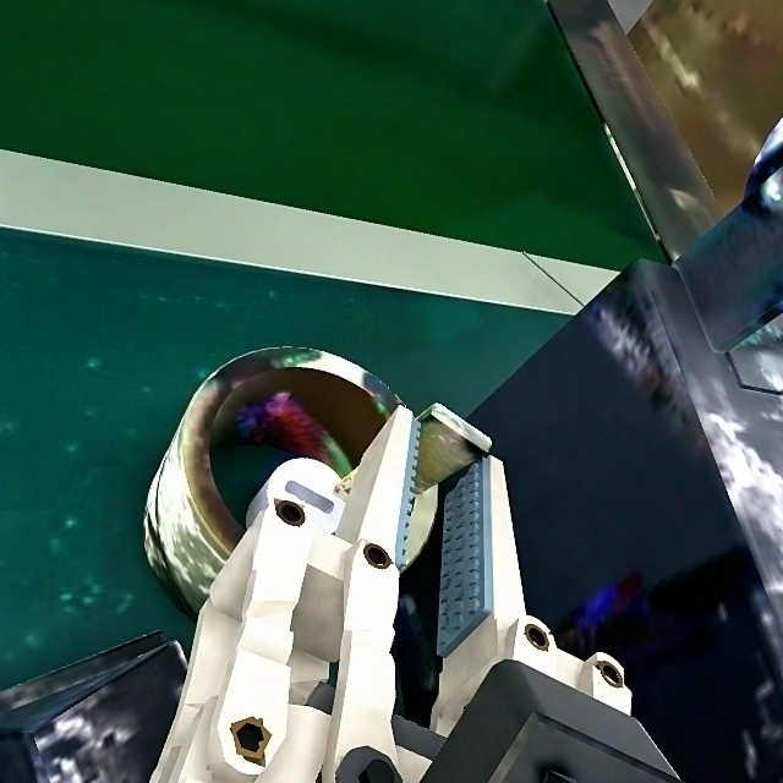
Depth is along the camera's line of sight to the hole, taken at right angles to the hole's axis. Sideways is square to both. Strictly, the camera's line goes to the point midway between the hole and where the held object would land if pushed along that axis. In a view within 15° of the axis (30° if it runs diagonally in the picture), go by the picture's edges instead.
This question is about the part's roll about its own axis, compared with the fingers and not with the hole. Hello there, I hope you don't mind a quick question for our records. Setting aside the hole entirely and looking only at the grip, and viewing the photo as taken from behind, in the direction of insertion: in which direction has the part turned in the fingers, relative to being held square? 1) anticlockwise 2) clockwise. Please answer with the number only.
2
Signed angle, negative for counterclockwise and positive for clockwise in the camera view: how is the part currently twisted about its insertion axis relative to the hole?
5°
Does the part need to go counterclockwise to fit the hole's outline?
Yes
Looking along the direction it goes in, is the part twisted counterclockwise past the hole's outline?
No.
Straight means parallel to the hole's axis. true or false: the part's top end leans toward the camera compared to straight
true
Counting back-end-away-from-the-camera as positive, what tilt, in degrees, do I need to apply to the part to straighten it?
9 degrees
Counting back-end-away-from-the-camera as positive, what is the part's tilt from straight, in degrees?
-9 degrees
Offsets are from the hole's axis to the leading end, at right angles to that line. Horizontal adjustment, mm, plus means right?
-13.8 mm
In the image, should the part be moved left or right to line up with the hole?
Left
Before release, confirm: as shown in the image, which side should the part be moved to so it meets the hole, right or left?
Left
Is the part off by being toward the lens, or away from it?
Toward the lens, 1.2 mm.
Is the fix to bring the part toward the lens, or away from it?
Away from the lens, 1.2 mm.
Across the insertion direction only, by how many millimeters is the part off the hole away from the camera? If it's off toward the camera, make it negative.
-1.2 mm
